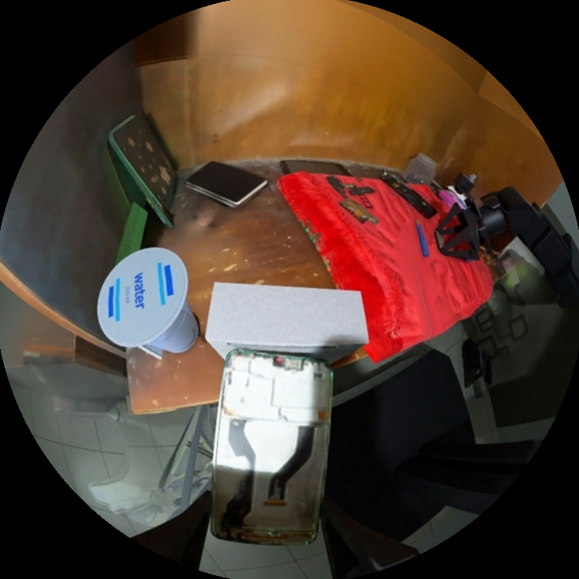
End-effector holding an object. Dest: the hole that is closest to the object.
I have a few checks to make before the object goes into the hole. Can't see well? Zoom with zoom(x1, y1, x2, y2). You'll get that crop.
zoom(210, 329, 460, 579)
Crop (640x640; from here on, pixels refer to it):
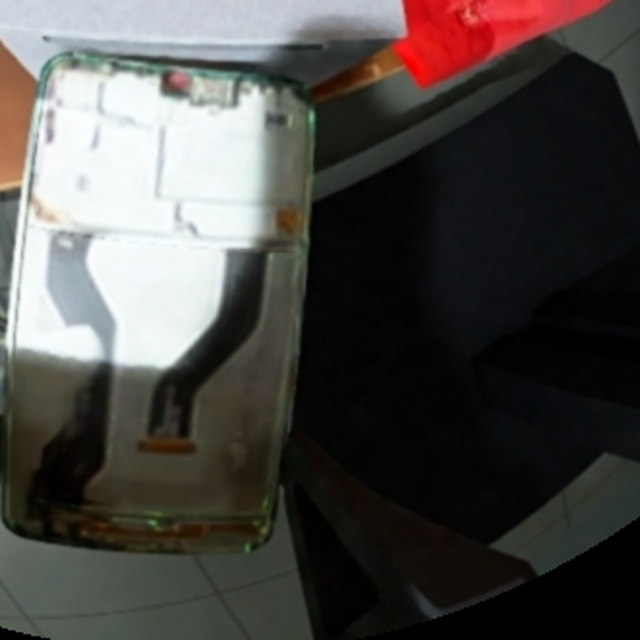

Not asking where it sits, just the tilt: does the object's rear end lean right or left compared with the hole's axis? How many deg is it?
left, 5°

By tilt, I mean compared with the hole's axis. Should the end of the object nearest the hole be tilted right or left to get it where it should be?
left

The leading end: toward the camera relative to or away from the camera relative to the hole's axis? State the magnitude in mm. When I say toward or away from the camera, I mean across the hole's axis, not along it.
away, 7.0 mm

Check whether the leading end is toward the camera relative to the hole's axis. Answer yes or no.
no

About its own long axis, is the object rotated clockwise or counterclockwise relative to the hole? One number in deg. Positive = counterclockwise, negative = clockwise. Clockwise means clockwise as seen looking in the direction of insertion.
1

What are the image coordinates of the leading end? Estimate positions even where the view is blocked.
[181, 68]

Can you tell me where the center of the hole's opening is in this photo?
[189, 47]

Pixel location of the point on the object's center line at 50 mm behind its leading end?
[162, 259]

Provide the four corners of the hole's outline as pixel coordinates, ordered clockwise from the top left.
[42, 35], [332, 44], [323, 50], [46, 42]

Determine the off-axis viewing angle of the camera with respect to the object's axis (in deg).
79°

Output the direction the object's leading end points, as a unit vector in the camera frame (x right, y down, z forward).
[0.08, -0.86, 0.50]

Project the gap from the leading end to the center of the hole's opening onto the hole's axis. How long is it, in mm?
4.0 mm

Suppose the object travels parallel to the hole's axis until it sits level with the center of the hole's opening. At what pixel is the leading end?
[181, 53]
